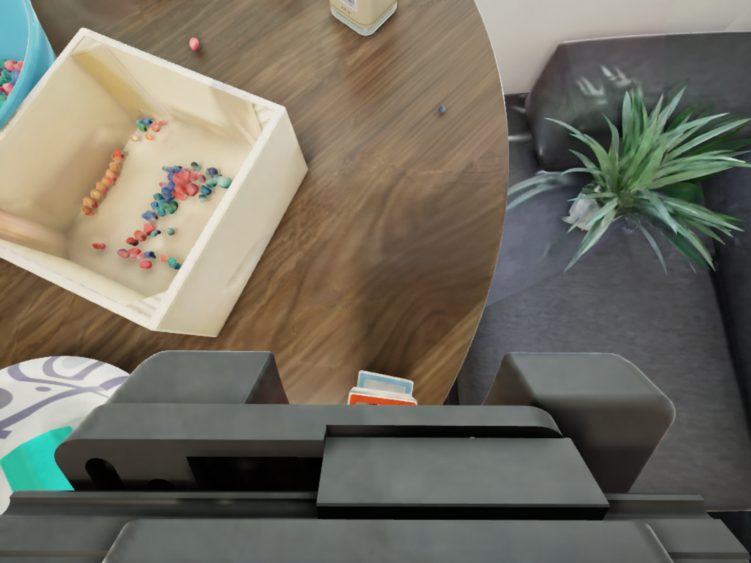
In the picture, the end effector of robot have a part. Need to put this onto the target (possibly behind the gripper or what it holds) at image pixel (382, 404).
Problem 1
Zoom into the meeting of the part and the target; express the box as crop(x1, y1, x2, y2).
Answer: crop(300, 330, 480, 510)
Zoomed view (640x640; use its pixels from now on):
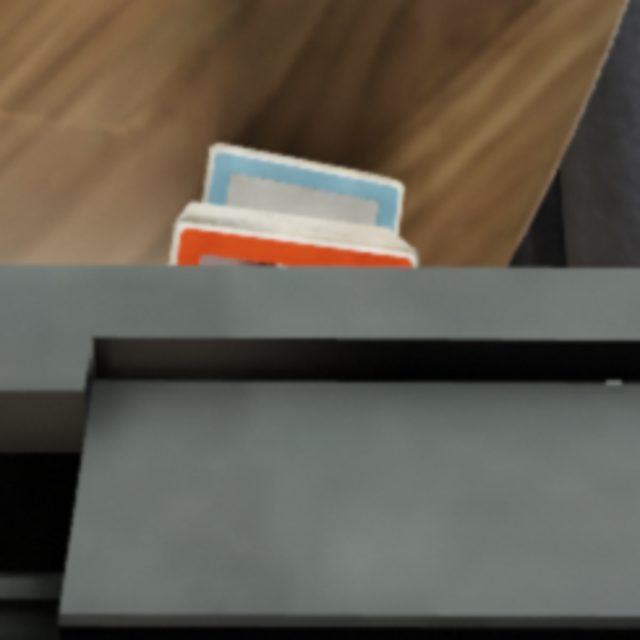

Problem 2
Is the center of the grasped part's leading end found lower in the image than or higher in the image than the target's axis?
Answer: lower

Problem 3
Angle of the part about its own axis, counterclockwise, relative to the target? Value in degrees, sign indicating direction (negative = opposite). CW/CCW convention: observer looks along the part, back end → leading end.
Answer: 3

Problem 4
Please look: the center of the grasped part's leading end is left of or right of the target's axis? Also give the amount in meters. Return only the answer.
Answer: 0.0025 m left

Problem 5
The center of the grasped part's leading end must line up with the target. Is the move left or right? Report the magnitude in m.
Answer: 0.0025 m right
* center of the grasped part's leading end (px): [277, 324]
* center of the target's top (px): [294, 263]
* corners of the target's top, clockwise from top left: [215, 150], [405, 184], [376, 381], [180, 344]
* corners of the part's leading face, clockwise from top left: [187, 200], [392, 226], [370, 453], [157, 425]
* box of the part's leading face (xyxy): [157, 200, 392, 453]
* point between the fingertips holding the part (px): [268, 293]
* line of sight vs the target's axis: 8°
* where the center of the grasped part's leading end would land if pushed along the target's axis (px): [277, 314]
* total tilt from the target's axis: 1°
